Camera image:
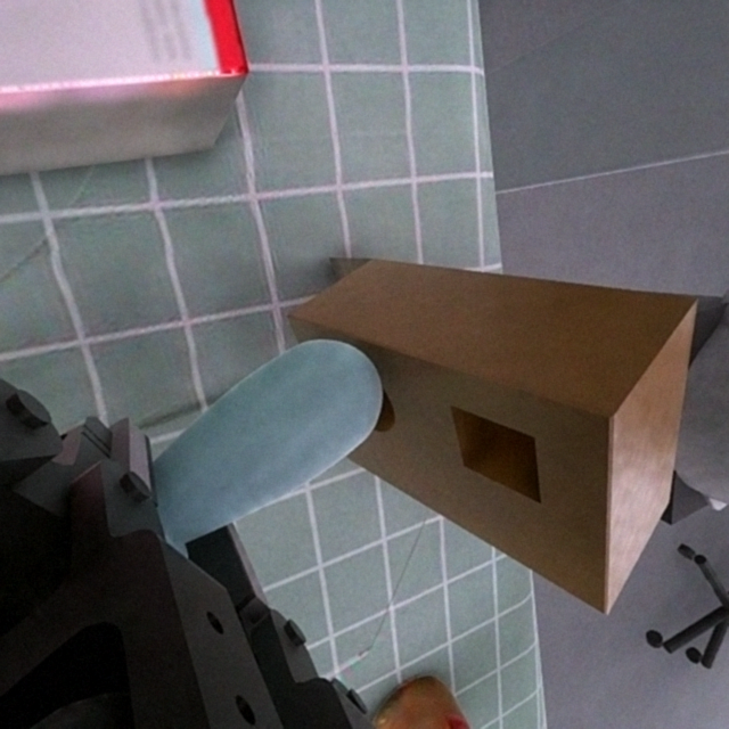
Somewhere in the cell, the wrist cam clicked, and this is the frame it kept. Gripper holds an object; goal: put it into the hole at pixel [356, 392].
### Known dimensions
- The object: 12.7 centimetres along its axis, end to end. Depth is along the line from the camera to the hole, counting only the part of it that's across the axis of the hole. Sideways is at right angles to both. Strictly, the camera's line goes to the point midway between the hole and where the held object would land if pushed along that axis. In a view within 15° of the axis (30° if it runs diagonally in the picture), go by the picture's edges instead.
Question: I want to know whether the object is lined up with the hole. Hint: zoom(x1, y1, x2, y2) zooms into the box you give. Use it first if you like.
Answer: zoom(80, 140, 500, 560)
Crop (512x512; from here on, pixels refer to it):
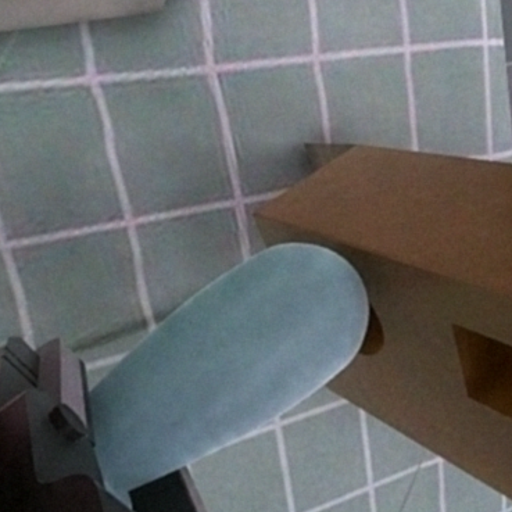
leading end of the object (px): (352, 274)
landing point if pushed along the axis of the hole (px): (356, 270)
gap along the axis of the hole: 1.6 mm

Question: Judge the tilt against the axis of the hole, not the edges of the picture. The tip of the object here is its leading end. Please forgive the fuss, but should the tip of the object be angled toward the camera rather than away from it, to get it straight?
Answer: No

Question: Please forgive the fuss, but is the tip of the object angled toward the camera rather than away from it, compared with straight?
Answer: Yes
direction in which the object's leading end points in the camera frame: [0.76, -0.53, 0.37]

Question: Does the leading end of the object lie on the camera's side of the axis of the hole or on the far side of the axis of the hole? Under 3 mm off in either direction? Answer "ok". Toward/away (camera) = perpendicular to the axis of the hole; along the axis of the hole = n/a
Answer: camera's side
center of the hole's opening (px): (337, 307)
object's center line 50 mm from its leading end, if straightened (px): (166, 424)
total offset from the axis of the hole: 21.3 mm
